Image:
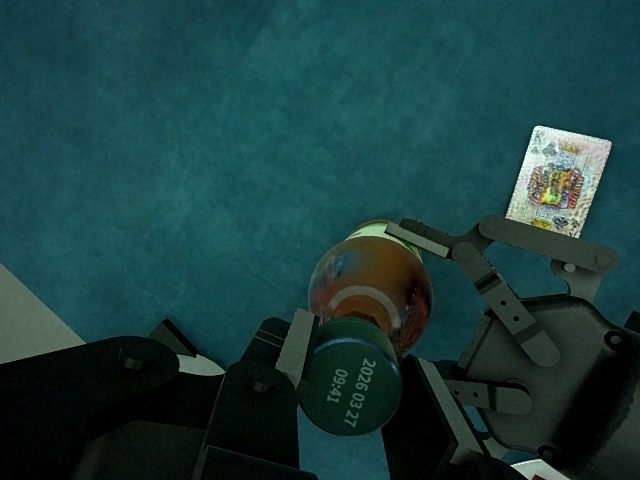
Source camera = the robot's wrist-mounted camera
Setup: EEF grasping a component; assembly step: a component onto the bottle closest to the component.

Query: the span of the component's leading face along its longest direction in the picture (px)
95 px

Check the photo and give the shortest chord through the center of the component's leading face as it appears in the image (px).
89 px

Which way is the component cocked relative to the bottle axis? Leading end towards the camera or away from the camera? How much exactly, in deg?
Away, 2 degrees

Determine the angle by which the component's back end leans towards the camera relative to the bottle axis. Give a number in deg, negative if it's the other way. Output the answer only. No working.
2

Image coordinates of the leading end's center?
(347, 362)

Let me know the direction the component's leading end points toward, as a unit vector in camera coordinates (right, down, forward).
[0.07, -0.11, 0.99]

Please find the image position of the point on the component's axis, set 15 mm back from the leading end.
(348, 388)

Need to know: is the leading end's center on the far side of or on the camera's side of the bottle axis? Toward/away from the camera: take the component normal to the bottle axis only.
Camera's side

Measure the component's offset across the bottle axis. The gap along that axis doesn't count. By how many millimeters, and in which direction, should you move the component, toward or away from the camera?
3 mm away from the camera

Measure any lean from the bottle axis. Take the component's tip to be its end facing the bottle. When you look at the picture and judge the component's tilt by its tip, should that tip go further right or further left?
The tip should go further right.

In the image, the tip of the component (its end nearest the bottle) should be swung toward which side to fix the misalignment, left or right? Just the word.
right

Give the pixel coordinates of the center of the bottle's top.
(357, 336)
